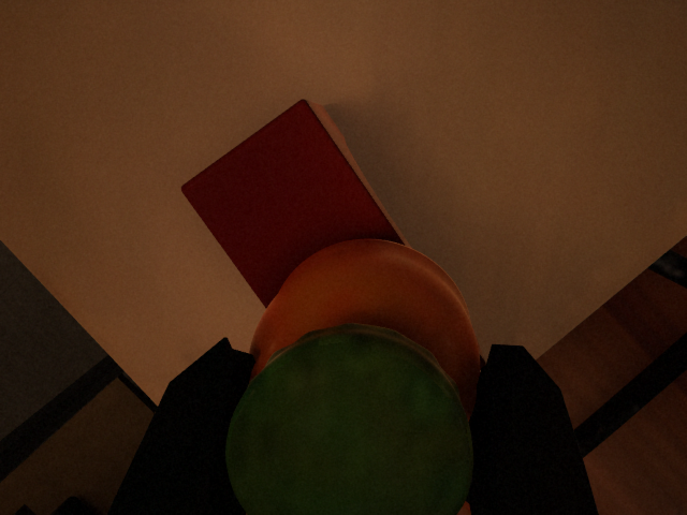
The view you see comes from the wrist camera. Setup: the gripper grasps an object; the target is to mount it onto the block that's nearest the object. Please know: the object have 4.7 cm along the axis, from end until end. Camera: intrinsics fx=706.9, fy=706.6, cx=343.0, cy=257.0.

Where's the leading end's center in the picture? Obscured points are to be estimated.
[369, 335]
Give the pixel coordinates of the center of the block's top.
[334, 278]
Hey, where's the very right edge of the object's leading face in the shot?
[471, 338]
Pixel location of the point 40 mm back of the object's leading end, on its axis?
[351, 450]
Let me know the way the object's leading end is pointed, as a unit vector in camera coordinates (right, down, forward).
[0.09, -0.26, 0.96]
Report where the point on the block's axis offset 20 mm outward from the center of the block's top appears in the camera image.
[323, 304]
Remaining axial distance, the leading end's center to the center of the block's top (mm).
Hard to tell from nearly end-on: about 0 to 14 mm. A look from the side would settle it.
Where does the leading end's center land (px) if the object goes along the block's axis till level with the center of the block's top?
[370, 329]
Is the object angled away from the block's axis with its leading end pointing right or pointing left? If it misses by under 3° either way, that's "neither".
neither
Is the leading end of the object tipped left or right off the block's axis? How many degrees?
Right, 1°
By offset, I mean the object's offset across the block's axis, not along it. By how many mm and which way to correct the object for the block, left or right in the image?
6.8 mm left
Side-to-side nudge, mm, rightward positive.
-6.8 mm
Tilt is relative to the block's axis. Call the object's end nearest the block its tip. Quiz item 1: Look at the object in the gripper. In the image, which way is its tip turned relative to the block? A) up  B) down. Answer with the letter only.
A
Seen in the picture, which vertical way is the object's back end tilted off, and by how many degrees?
Down, 5°
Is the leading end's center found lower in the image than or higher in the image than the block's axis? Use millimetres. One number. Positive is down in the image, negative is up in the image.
9.8
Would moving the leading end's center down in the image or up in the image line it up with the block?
Up
